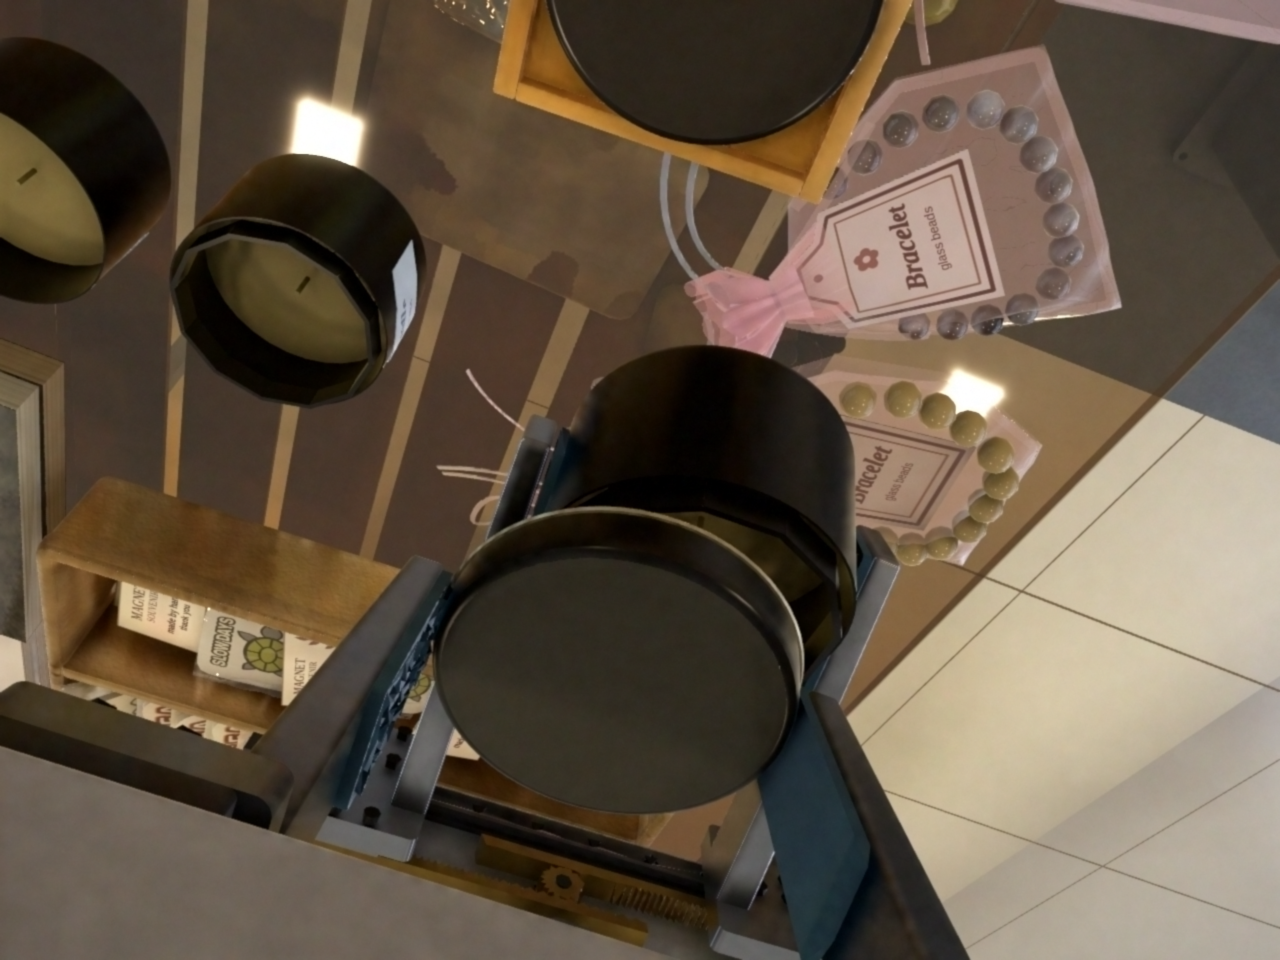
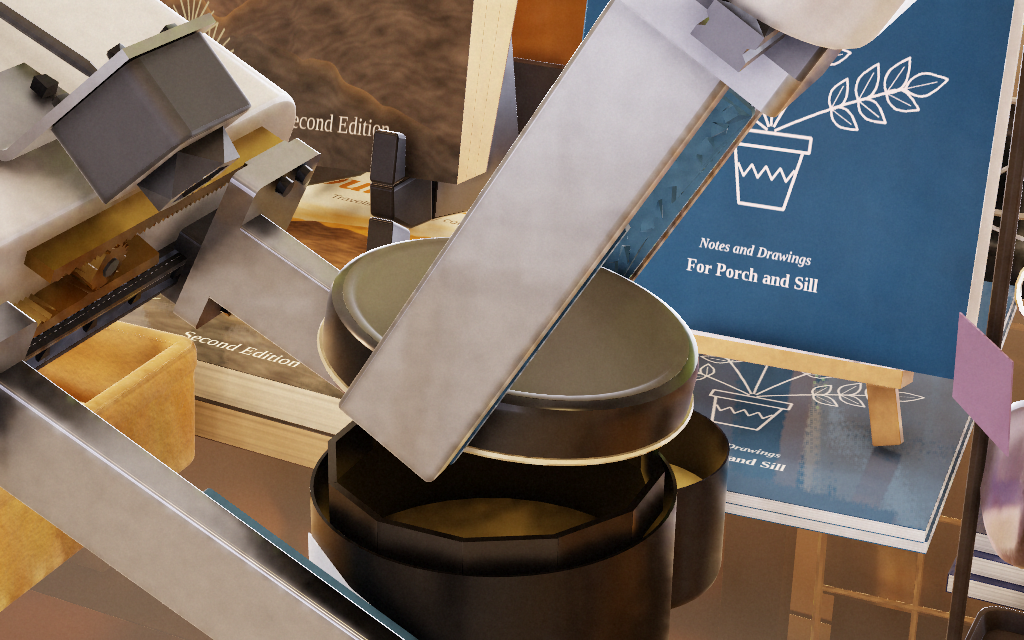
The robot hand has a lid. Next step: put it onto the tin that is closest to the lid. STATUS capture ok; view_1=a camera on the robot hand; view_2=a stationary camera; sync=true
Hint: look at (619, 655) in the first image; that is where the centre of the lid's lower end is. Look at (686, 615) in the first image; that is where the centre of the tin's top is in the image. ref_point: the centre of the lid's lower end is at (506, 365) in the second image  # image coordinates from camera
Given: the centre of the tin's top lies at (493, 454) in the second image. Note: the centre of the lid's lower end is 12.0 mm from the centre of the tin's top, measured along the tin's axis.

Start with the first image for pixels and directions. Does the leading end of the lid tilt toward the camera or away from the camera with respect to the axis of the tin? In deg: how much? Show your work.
Leading end at (619, 655)
10 mm back along its center line: (611, 694)
If it were straight, that would be at (610, 700)
The difference has a component of 5.4 px toward the camera
At about 3.26 px/mm, that's 5.4 / 3.26 = 1.7 mm
Its tail end leans asin(1.7 / 10) = 10° that way, so its leading end points away from the camera
Answer: 10 deg away
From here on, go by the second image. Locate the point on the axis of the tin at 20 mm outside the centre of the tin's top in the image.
(494, 350)
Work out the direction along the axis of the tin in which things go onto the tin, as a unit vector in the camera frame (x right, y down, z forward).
[-0.02, 0.91, 0.41]
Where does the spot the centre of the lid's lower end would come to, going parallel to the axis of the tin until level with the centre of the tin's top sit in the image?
(505, 426)
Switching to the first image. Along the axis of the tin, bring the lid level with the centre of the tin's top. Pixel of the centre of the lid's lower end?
(628, 606)
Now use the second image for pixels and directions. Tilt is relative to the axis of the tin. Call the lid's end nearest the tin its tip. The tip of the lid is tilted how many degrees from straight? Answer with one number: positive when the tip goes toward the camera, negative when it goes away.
-2°
